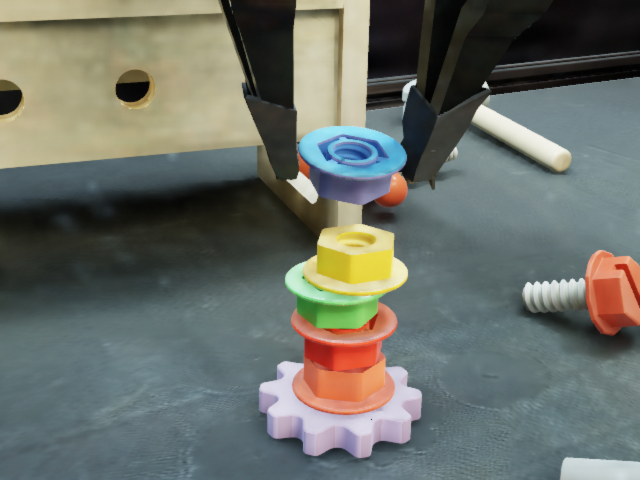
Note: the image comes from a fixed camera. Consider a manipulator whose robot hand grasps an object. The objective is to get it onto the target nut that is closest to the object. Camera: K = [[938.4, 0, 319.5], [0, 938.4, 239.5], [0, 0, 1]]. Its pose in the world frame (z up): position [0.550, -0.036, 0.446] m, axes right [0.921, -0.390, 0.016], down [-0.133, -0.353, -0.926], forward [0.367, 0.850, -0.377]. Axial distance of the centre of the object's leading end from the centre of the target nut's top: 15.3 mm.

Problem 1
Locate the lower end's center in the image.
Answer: (348, 184)
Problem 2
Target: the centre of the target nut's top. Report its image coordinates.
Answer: (356, 238)
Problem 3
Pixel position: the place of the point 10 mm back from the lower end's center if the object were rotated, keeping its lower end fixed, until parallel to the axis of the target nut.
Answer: (349, 154)
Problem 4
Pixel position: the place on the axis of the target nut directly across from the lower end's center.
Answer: (357, 193)
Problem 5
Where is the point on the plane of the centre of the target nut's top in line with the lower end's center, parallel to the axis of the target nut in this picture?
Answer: (347, 227)
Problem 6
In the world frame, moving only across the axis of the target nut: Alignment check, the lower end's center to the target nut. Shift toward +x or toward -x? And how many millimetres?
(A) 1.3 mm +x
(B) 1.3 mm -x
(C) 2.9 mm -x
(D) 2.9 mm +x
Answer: B
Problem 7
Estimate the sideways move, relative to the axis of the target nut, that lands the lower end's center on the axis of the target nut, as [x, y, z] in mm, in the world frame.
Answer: [-1.3, -9.5, 0.0]
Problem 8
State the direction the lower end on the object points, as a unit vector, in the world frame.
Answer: [0.01, 0.20, -0.98]
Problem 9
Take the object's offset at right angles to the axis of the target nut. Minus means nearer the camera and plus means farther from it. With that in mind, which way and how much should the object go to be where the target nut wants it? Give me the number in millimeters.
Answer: -9.2 mm
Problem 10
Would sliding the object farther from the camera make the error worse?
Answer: Yes
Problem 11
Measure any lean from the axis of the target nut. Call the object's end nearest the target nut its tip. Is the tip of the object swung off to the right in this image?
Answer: No.
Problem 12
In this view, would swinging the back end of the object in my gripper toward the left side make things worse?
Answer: No
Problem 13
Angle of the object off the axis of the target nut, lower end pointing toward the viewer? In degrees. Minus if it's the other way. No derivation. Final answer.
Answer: -10.5
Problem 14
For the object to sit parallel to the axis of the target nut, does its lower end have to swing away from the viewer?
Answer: No
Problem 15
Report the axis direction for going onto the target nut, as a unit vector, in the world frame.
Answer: [0.00, 0.00, -1.00]
